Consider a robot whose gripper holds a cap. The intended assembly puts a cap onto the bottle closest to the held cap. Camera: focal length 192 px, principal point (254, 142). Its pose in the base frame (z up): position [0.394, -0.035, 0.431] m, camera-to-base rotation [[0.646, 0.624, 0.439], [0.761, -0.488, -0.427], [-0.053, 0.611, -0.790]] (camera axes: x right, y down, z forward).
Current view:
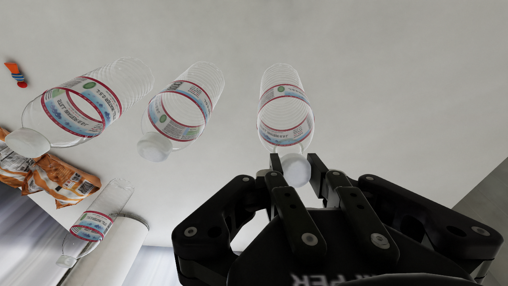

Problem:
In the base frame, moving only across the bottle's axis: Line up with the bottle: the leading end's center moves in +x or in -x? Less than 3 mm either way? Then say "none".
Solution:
-x

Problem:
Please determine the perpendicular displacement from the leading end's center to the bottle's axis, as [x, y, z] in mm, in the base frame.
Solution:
[-5.9, 1.4, 0.0]

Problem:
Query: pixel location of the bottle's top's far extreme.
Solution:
(290, 167)

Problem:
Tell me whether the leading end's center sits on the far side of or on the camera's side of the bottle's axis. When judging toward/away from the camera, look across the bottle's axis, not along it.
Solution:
Far side

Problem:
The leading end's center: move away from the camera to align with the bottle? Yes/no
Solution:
No

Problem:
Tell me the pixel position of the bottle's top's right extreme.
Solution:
(302, 156)

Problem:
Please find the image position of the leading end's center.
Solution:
(292, 168)

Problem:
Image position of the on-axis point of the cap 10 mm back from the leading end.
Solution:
(294, 172)

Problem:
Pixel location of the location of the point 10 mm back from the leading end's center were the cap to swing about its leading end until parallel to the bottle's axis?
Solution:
(293, 177)

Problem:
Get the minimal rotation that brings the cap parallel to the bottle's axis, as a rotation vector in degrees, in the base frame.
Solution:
[20, 20, 0]

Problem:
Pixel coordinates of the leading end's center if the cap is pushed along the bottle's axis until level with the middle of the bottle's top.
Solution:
(291, 162)

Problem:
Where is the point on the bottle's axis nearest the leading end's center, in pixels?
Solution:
(290, 164)

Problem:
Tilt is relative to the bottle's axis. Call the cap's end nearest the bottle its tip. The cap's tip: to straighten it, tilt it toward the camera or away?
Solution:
Toward, by 27°.

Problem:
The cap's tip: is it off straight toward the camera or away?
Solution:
Away, by 27°.

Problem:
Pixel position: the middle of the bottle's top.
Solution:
(289, 158)

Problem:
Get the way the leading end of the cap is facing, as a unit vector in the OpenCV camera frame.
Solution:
[0.01, -0.17, 0.99]

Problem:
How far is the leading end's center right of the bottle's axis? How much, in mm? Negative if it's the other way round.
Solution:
2

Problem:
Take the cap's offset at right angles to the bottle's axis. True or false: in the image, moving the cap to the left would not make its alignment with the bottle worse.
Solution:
True

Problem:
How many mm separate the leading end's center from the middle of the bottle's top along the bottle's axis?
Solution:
7 mm

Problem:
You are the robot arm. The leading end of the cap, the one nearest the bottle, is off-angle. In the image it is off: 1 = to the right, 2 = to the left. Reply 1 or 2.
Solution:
2

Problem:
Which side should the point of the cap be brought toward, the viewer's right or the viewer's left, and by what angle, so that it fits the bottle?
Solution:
The viewer's right, 8°
